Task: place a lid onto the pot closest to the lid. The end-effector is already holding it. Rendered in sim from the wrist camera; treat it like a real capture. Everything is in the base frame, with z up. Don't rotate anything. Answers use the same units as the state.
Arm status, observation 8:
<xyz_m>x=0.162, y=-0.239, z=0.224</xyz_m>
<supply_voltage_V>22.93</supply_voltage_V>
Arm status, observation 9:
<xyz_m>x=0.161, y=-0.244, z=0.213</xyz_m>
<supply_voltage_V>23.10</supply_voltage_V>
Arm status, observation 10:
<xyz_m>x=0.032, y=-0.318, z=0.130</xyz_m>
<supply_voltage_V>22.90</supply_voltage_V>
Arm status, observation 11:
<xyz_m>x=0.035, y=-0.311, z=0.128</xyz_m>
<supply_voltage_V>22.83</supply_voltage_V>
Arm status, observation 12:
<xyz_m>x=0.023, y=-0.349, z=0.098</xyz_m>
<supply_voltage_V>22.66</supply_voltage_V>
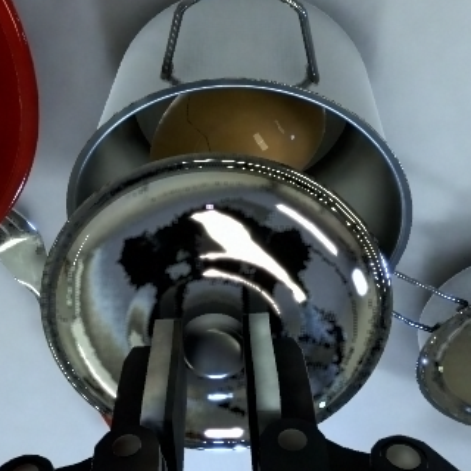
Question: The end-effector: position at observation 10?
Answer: x=0.032, y=-0.318, z=0.130
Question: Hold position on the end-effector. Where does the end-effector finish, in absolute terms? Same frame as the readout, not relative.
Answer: x=0.023, y=-0.349, z=0.098
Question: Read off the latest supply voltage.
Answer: 22.66 V
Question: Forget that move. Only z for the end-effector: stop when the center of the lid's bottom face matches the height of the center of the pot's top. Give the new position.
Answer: x=0.023, y=-0.349, z=0.079
